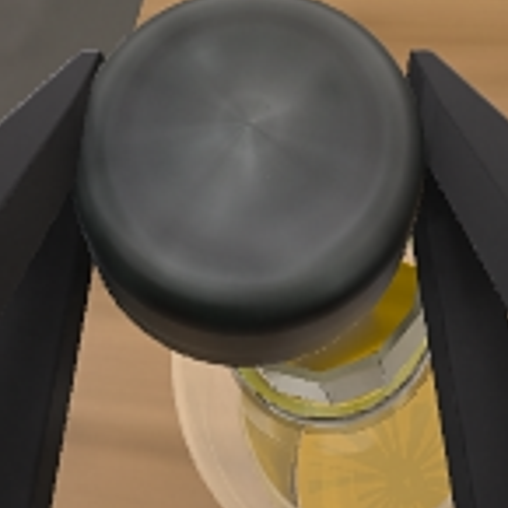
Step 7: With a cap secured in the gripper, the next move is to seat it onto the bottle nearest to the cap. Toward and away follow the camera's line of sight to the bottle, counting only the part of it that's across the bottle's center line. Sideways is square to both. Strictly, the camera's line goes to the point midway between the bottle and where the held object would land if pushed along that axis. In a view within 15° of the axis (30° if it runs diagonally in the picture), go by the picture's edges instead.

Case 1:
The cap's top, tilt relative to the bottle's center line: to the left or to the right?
Right
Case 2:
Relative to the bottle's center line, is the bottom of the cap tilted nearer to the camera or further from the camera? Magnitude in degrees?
Further, 5°
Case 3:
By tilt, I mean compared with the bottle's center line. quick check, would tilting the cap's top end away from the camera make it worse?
no
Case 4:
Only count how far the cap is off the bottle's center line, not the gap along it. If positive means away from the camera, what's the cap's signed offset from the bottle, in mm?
-1.2 mm
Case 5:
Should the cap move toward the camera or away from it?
away
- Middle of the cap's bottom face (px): (250, 187)
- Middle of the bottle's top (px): (318, 256)
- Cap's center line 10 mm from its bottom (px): (250, 154)
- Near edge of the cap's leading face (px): (315, 353)
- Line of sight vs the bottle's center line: 20°
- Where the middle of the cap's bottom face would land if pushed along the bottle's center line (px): (293, 278)
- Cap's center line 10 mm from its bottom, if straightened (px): (235, 153)
